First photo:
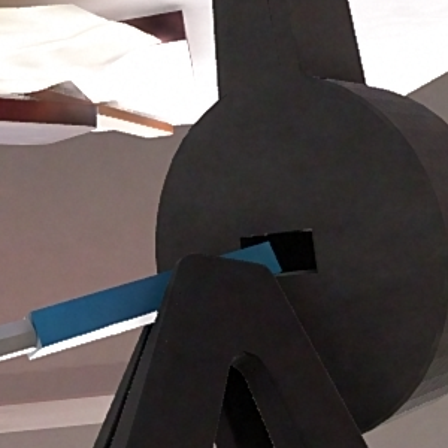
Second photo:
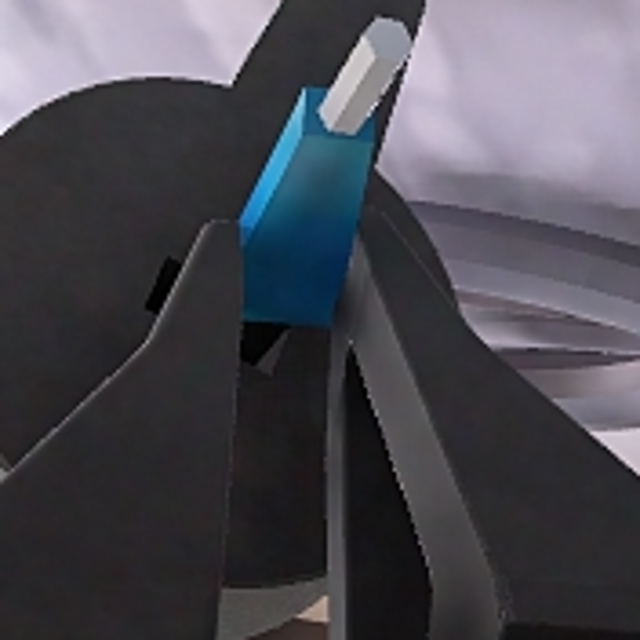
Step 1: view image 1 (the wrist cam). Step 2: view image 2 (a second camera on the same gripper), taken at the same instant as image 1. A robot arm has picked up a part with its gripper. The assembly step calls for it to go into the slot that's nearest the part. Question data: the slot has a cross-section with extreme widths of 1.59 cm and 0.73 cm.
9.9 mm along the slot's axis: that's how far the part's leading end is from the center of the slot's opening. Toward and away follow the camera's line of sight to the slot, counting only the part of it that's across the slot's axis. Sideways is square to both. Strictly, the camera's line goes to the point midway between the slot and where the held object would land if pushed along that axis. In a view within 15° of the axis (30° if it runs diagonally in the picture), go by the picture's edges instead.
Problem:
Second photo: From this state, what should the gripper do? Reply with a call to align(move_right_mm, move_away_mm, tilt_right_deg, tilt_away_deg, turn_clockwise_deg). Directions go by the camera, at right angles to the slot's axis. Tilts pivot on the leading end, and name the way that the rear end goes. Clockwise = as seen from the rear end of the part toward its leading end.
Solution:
align(-3.8, 1.0, 8, 9, 17)
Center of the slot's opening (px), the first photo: [276, 254]
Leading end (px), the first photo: [257, 268]
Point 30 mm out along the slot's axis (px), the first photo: [149, 268]
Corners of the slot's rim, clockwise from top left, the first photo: [239, 237], [311, 228], [317, 273], [244, 278]
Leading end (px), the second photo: [273, 304]
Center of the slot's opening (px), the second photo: [219, 315]
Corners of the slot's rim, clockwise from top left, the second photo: [167, 256], [292, 323], [270, 375], [142, 307]
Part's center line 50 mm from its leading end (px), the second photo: [368, 53]
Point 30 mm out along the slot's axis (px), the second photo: [322, 182]
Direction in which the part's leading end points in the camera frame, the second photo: [-0.21, 0.43, 0.88]
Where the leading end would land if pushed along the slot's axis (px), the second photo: [241, 343]
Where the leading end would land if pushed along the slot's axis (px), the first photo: [294, 263]

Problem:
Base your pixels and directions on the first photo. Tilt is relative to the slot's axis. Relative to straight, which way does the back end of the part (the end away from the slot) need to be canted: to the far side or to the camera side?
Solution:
Camera side
